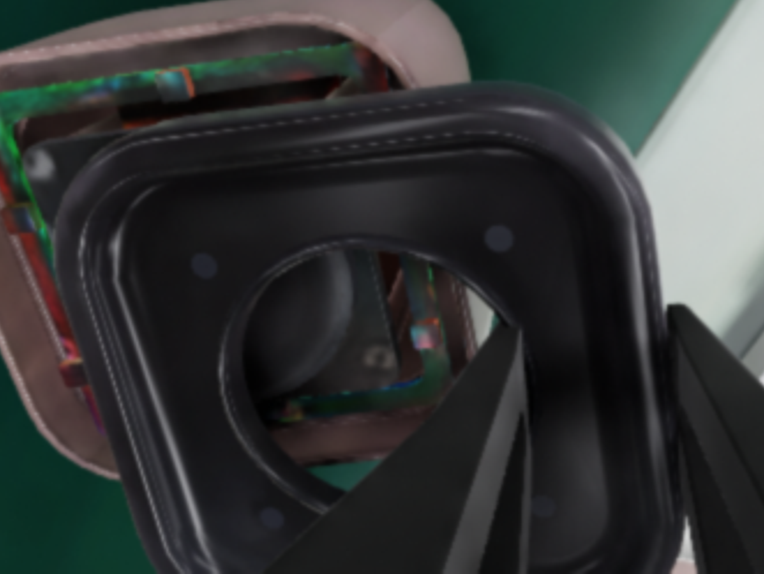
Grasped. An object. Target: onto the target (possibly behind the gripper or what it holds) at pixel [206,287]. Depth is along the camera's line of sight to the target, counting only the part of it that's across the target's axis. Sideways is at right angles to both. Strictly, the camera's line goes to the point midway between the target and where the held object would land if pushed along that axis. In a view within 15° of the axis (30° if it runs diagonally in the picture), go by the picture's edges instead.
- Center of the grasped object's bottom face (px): (386, 371)
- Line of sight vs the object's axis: 37 degrees
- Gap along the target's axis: 6.4 mm
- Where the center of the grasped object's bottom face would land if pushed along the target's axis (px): (394, 347)
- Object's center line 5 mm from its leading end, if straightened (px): (379, 392)
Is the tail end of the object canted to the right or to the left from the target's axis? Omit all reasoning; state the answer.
Left
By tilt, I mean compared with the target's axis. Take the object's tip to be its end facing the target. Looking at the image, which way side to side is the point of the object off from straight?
Right
